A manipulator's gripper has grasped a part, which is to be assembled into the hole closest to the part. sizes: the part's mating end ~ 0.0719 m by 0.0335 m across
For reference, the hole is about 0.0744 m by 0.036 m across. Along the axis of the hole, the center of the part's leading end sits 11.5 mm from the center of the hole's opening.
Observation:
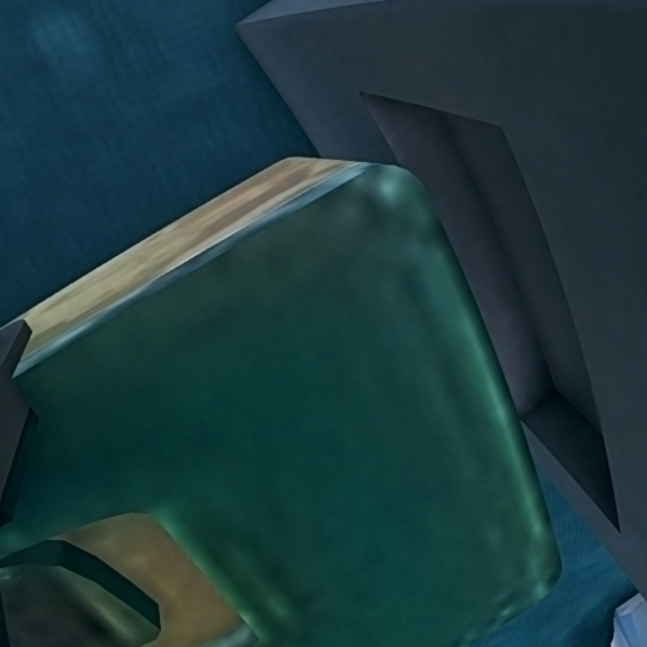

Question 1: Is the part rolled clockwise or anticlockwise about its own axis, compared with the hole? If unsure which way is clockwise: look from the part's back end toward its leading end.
Anticlockwise

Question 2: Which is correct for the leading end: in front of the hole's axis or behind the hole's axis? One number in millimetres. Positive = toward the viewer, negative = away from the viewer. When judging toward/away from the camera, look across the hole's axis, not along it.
0.2

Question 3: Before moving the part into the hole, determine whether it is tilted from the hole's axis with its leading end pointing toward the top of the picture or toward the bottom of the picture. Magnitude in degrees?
Down, 0.6 degrees

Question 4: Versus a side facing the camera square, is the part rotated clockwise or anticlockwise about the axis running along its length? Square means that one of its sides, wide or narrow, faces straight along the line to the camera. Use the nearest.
Clockwise

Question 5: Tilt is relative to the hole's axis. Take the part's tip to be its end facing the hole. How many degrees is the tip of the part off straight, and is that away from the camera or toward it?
6.6°, away from the camera

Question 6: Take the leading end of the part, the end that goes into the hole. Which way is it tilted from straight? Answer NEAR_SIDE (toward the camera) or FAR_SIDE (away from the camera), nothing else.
FAR_SIDE
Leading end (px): (454, 369)
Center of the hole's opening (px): (518, 328)
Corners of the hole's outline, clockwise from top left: (357, 90), (501, 126), (620, 534), (518, 417)
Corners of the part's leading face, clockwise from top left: (309, 153), (411, 159), (565, 575), (467, 473)
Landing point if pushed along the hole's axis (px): (515, 324)
